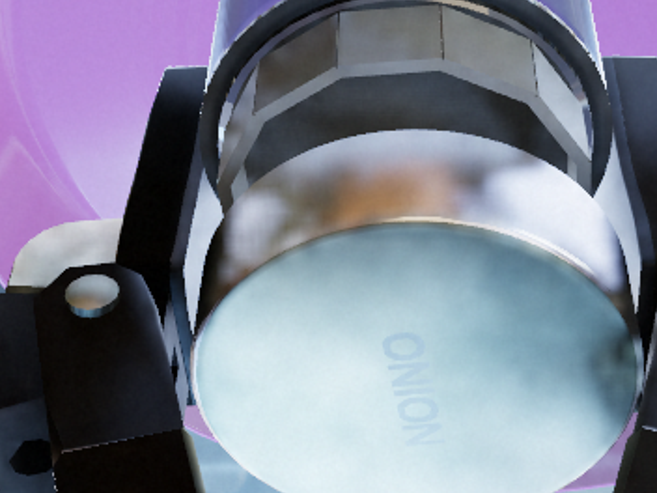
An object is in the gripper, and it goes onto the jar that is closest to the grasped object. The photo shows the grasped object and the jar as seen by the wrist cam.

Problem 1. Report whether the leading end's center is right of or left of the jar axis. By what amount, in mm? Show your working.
Leading end at (412,297), jar at (404,210)
Gap along the axis ≈ 2.7 mm
Pushed straight on, it lands at (411,279)
Its miss has a component of 7.1 px right
Scale that way ≈ 9.85 px/mm
Offset = 7.1 / 9.85 = 0.7 mm
So: right, 0.7 mm
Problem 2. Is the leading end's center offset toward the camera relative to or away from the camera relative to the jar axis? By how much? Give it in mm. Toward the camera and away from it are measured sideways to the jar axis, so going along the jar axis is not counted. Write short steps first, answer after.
Leading end at (412,297), jar at (404,210)
Gap along the axis ≈ 2.7 mm
Pushed straight on, it lands at (411,279)
Its miss has a component of 68.8 px away from the camera
Scale that way ≈ 7.18 px/mm
Offset = 68.8 / 7.18 = 9.6 mm
So: away, 9.6 mm
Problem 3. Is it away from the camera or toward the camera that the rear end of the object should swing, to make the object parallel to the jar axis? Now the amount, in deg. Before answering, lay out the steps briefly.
Leading end at (412,297)
10 mm back along its center line: (413,368)
If it were straight, that would be at (413,370)
The difference has a component of 1.8 px toward the camera
At about 6.93 px/mm, that's 1.8 / 6.93 = 0.3 mm
Its rear end leans asin(0.3 / 10) = 2° that way, so its leading end points away from the camera
So: away, 2°
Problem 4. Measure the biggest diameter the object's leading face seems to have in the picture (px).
426 px
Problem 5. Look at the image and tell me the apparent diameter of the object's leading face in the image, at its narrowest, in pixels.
308 px
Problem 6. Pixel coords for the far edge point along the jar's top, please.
(405,339)
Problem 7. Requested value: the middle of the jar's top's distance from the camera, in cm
14.3 cm
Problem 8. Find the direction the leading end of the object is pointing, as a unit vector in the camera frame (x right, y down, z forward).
[0.06, -0.64, 0.77]
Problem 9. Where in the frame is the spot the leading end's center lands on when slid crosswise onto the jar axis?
(404,228)
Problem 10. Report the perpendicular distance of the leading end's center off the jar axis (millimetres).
9.6 mm
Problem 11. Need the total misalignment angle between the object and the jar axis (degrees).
1°
